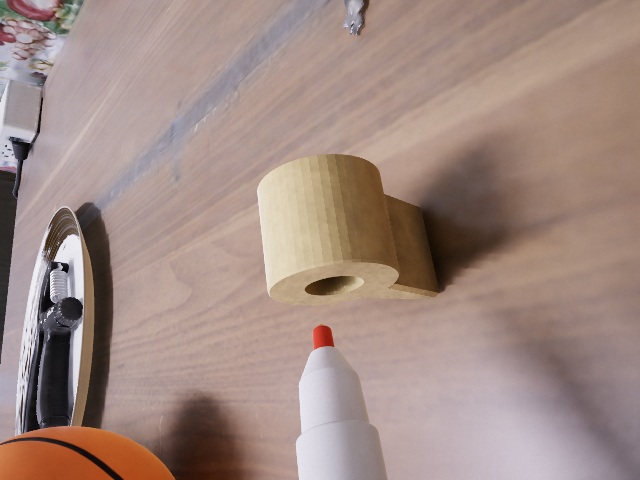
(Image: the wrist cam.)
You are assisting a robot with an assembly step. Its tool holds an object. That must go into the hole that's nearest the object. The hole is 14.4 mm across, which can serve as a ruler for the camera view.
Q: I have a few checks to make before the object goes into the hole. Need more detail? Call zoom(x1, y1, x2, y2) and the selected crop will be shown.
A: zoom(190, 140, 530, 480)
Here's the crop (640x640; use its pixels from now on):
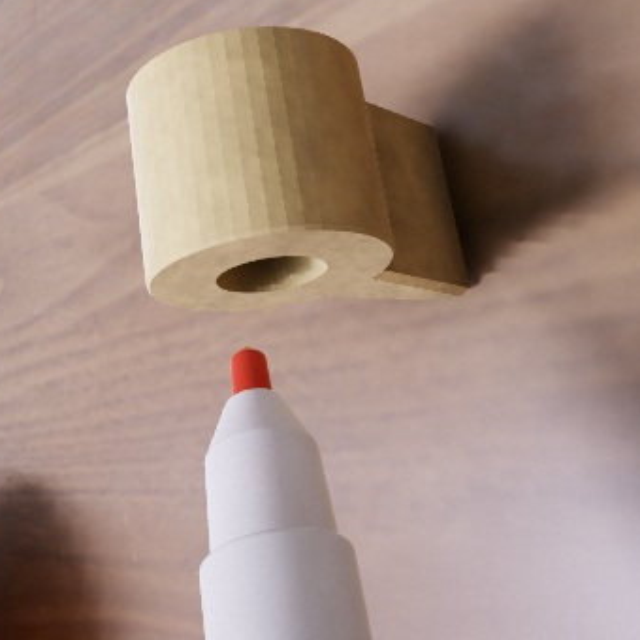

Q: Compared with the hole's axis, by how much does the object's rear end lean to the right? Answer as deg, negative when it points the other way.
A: 1

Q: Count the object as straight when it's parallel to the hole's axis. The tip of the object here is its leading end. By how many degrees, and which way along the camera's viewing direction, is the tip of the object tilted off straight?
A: 20° away from the camera

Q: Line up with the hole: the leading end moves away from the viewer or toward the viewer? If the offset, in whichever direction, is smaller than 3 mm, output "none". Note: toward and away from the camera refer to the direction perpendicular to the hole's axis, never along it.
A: Away
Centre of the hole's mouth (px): (271, 275)
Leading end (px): (246, 346)
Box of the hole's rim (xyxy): [215, 255, 326, 292]
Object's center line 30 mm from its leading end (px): (281, 588)
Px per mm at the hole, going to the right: 7.8
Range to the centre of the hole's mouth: 13.8 cm
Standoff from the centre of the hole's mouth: 9.6 mm
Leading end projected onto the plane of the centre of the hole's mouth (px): (235, 271)
